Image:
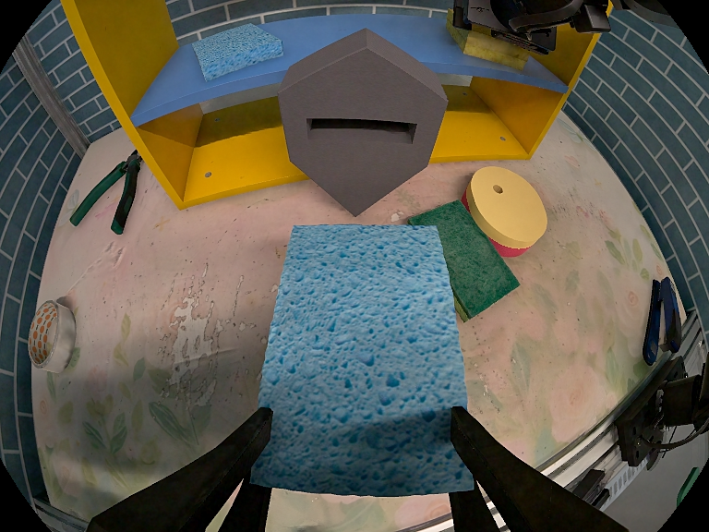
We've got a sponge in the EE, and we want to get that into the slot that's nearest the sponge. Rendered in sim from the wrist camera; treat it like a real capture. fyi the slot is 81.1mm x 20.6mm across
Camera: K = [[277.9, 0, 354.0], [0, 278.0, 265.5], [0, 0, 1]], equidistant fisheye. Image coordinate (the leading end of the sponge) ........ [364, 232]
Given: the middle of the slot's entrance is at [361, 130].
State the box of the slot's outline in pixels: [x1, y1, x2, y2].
[305, 118, 417, 144]
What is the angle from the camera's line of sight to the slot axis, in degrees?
36.7
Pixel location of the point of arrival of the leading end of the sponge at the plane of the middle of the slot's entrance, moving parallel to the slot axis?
[363, 125]
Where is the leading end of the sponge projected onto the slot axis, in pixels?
[360, 237]
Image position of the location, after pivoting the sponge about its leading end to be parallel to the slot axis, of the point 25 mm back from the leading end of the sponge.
[364, 276]
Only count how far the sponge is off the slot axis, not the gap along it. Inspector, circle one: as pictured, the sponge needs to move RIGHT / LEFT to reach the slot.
Left
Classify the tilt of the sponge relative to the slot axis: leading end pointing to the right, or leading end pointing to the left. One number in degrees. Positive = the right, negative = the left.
0.4
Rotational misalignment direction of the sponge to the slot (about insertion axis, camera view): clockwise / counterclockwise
counterclockwise
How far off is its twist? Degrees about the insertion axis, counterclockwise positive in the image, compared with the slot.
+4.1
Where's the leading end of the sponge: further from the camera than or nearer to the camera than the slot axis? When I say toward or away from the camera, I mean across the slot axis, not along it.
nearer
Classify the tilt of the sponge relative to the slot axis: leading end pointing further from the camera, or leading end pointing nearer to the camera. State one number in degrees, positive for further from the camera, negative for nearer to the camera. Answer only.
12.7
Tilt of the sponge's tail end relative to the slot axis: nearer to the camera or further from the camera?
nearer
